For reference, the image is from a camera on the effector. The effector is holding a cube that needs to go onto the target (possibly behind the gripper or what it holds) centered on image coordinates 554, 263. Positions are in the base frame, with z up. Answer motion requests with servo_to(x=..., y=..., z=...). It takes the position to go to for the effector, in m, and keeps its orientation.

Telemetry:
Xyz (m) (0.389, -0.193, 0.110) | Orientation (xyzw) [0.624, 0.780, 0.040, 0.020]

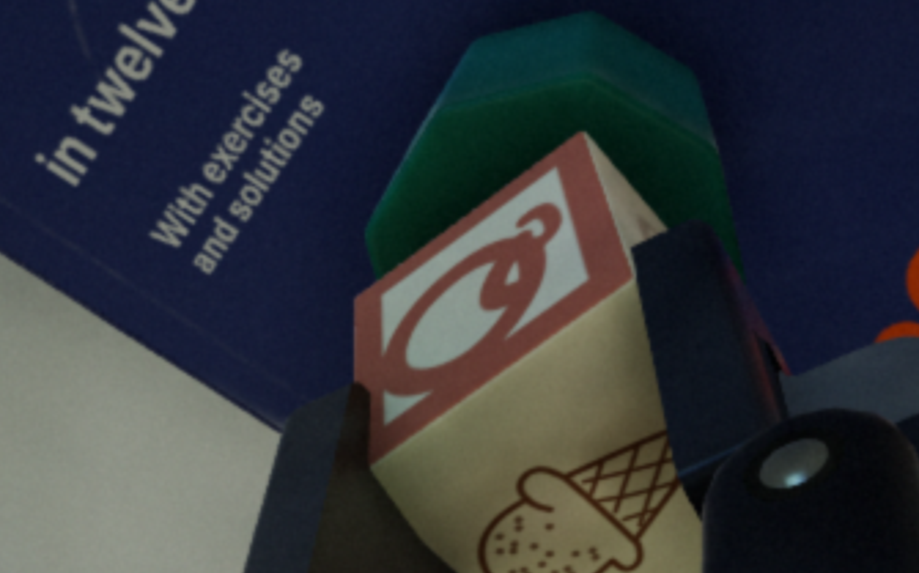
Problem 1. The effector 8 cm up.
servo_to(x=0.389, y=-0.193, z=0.190)
